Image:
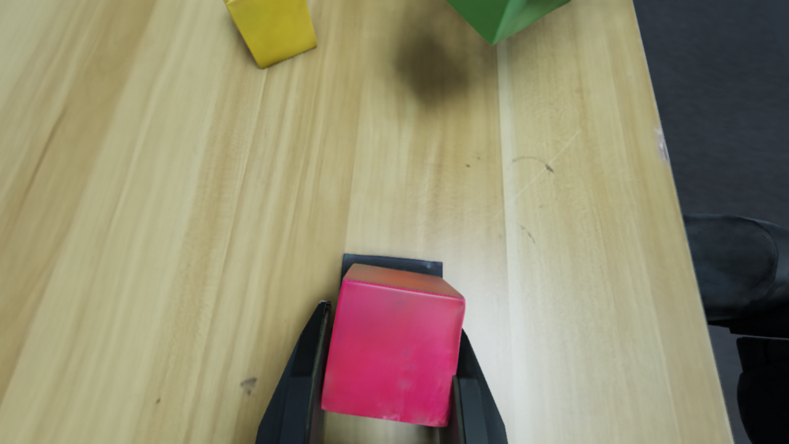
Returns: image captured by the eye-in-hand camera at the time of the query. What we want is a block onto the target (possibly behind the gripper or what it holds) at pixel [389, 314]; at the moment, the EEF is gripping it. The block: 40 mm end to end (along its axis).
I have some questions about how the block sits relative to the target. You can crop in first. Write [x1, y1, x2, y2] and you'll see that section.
[270, 214, 500, 444]
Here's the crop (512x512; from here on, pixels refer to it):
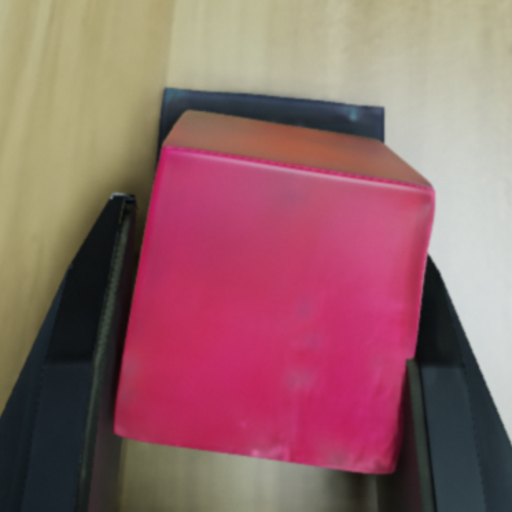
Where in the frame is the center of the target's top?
[266, 223]
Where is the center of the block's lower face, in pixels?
[268, 224]
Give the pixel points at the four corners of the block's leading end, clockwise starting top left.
[186, 107], [382, 139], [350, 340], [150, 311]
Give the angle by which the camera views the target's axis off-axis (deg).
1 degree
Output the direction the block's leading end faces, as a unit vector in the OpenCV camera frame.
[-0.06, 0.04, 1.00]
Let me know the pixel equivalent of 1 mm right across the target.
4.8
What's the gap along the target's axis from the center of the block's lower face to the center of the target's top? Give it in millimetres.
Hard to tell when looking along the axis: about 0 to 11 mm. A side view would help.
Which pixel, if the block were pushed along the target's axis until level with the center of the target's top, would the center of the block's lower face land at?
[268, 223]
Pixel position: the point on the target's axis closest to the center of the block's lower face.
[266, 224]
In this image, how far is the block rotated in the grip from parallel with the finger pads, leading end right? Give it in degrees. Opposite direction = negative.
-1
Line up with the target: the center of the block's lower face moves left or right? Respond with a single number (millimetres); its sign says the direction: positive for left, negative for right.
0.4
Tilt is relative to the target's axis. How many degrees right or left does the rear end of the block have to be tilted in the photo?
2° left.
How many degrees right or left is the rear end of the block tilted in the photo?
2° right.
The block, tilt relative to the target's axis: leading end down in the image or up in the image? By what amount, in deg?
up, 14 degrees
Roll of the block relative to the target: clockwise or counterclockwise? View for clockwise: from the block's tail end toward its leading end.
clockwise
